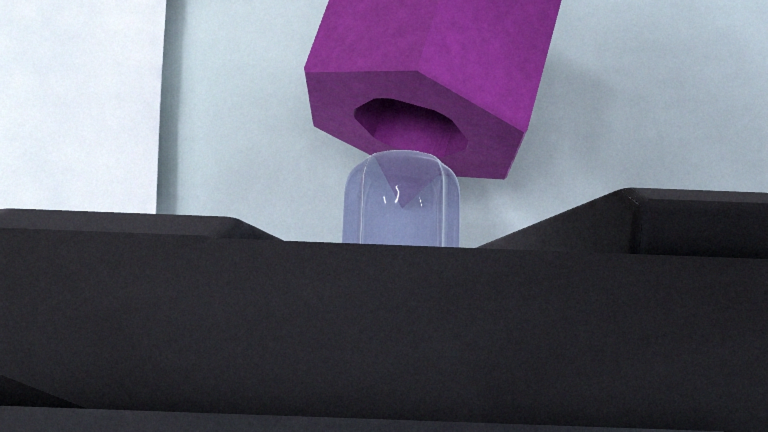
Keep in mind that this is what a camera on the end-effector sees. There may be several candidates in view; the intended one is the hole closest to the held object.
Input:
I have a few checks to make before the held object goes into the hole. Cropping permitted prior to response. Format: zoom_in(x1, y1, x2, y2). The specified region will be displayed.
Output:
zoom_in(300, 0, 560, 260)
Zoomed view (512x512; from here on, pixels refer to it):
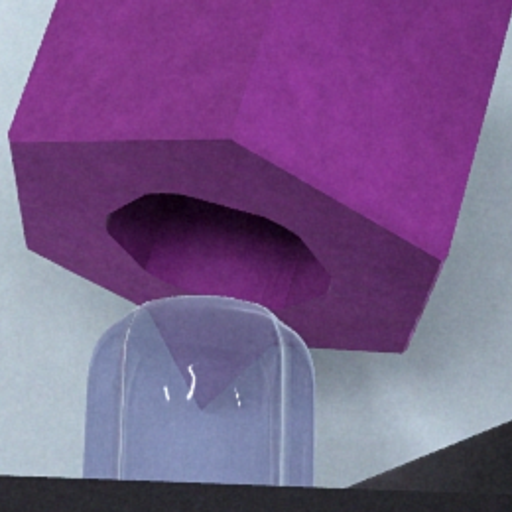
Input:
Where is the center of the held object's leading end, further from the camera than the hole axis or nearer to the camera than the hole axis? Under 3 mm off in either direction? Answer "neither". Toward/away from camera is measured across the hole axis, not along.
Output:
Nearer
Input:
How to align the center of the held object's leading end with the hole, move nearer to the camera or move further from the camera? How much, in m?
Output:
Further, 0.006 m
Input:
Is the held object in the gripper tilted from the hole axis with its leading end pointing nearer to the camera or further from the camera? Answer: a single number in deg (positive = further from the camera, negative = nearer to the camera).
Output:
3
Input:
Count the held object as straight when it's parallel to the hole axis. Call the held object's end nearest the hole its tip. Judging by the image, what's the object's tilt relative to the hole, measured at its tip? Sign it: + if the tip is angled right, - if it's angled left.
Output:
-14°
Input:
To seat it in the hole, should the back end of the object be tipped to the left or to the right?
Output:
left
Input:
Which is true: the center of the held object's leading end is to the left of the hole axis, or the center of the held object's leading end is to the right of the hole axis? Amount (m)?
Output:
0.000 m
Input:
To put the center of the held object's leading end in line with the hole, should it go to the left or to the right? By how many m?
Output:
0.000 m
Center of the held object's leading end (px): [202, 316]
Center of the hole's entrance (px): [217, 254]
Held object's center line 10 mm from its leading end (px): [199, 429]
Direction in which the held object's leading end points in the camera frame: [0.03, -0.94, 0.34]
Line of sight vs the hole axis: 66°
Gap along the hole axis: 0.009 m
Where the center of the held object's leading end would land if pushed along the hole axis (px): [231, 226]
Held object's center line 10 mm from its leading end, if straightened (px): [168, 425]
